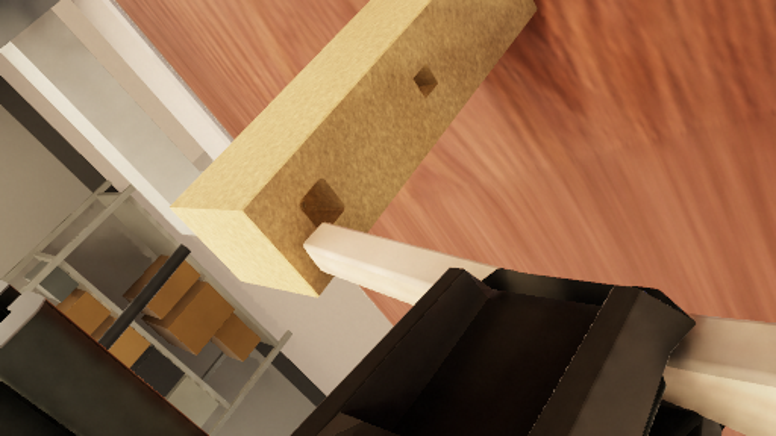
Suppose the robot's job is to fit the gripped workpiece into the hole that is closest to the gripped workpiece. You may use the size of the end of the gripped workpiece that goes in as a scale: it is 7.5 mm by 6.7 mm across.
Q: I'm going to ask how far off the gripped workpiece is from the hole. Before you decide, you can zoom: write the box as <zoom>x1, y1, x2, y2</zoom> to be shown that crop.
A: <zoom>210, 90, 460, 340</zoom>
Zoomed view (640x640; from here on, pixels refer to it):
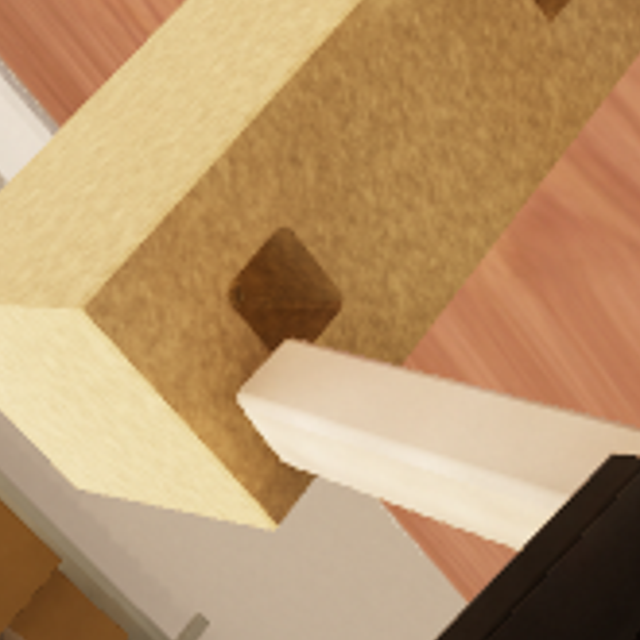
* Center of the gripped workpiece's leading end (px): (285, 399)
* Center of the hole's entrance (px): (286, 297)
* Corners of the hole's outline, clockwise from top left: (284, 220), (348, 301), (289, 374), (221, 293)
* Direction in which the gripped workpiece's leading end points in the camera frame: [-0.62, -0.15, 0.77]
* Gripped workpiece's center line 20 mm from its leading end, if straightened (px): (472, 420)
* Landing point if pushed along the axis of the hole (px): (268, 397)
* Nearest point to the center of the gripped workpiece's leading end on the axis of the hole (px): (303, 297)

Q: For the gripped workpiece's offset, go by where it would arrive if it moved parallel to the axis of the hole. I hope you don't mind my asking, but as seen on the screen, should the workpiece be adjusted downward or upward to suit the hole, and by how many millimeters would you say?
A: Upward, 7.4 mm

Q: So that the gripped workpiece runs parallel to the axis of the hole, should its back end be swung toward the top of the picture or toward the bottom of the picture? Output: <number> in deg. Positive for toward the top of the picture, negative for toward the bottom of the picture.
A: 7

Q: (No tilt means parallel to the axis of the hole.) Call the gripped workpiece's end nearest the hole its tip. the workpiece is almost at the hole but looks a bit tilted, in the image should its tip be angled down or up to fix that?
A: its tip should be angled down.

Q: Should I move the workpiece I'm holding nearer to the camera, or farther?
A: I should move it farther.

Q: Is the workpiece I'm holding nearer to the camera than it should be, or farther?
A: It's nearer than it should be.
